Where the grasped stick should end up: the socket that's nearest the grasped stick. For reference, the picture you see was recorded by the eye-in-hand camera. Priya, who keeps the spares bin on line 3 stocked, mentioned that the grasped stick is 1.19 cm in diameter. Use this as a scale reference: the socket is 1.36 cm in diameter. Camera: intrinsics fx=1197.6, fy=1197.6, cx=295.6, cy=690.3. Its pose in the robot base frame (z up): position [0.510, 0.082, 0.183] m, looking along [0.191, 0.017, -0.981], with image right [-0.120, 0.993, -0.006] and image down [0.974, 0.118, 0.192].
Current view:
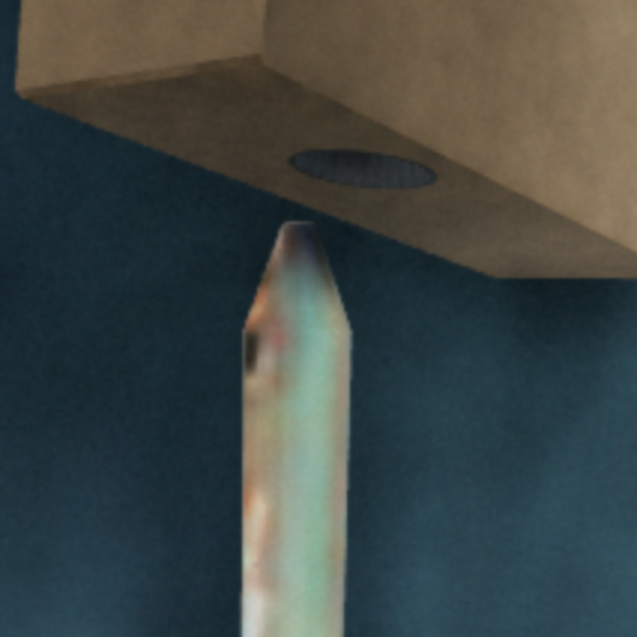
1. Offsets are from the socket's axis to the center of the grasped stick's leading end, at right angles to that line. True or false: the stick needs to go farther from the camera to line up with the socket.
False
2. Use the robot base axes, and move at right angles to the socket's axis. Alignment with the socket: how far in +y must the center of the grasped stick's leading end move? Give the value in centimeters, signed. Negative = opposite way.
0.60
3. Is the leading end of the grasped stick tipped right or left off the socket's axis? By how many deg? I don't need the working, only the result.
left, 6°
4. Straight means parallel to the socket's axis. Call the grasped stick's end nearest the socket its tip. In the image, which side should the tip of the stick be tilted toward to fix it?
Right
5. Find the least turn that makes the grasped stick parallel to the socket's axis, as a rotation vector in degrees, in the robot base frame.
[0, -3, -6]
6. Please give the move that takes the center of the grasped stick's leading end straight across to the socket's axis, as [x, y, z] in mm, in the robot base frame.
[0.0, 6.0, 9.7]
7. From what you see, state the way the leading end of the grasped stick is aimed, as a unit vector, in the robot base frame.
[-0.99, -0.10, 0.06]
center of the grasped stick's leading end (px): (299, 222)
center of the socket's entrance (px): (362, 170)
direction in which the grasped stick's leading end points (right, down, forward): [0.02, -0.97, -0.25]
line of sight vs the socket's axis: 77°
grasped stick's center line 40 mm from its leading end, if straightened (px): (257, 588)
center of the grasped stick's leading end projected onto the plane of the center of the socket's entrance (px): (303, 184)
